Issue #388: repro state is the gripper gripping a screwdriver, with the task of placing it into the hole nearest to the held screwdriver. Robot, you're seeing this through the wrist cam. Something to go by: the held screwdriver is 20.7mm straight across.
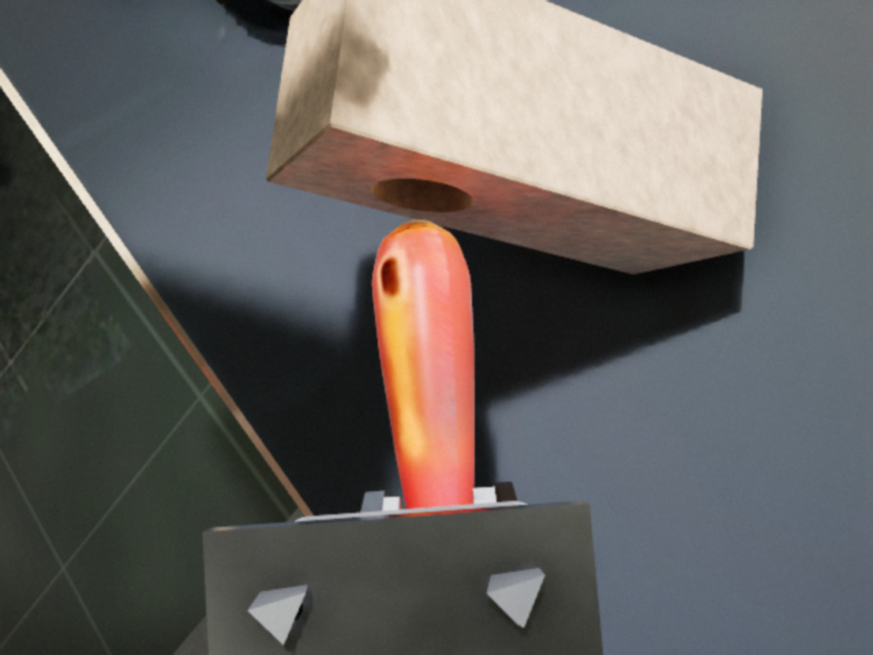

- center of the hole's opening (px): [422, 196]
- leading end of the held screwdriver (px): [416, 227]
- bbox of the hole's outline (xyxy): [371, 178, 473, 212]
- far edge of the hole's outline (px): [420, 211]
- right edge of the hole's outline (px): [473, 202]
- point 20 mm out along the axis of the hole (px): [411, 286]
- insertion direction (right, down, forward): [0.11, -0.98, 0.16]
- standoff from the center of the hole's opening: 6.7 mm
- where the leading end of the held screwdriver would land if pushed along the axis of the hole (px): [420, 197]
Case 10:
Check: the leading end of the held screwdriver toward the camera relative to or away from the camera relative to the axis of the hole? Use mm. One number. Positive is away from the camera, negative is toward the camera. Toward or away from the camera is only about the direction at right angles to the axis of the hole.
0.7
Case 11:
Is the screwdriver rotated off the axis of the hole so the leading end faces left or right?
left
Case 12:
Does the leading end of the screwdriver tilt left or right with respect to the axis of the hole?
left
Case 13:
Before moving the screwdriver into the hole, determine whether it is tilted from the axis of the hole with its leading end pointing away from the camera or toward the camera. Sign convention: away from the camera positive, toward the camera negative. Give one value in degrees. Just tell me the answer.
8
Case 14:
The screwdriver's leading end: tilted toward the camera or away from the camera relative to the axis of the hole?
away
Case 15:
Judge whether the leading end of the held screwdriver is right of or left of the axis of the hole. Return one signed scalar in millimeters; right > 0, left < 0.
-0.5
